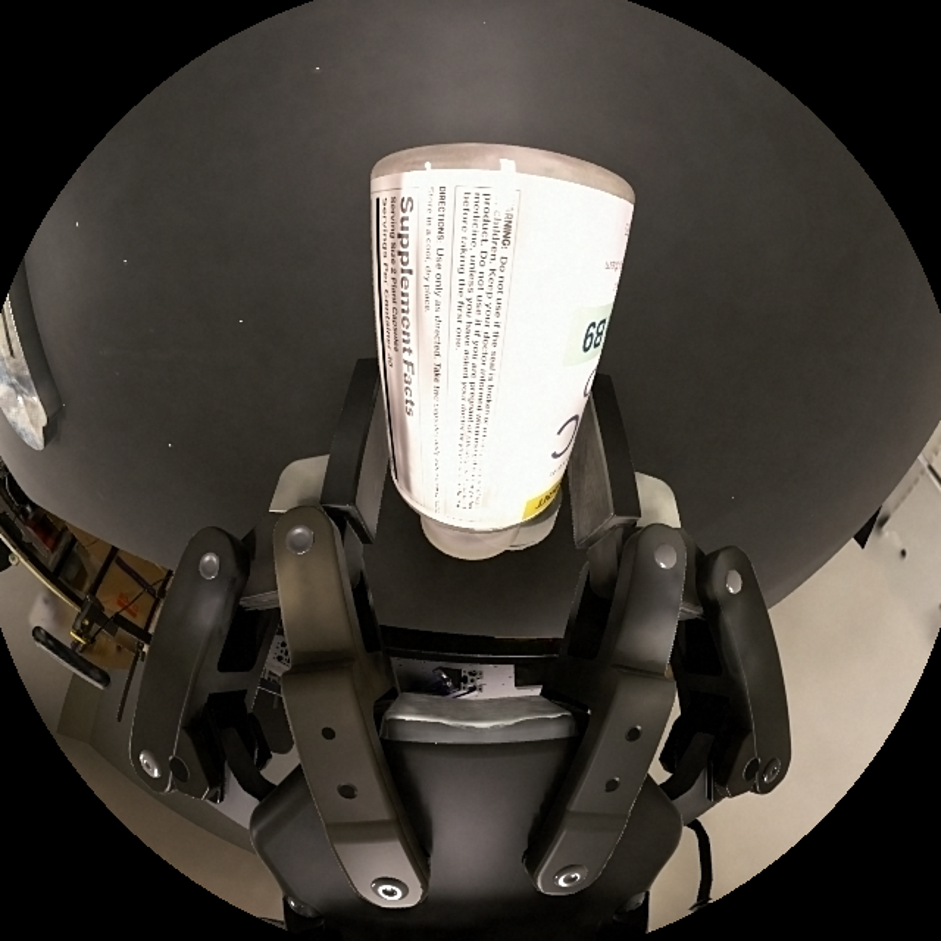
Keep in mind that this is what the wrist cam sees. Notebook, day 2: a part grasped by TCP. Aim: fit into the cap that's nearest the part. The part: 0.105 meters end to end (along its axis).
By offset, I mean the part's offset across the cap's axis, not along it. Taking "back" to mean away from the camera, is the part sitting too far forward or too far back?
too far forward
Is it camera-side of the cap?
Yes.
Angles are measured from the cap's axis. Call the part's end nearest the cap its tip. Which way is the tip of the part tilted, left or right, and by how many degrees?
Left, 4 degrees
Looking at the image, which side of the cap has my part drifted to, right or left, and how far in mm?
Left, 14.8 mm
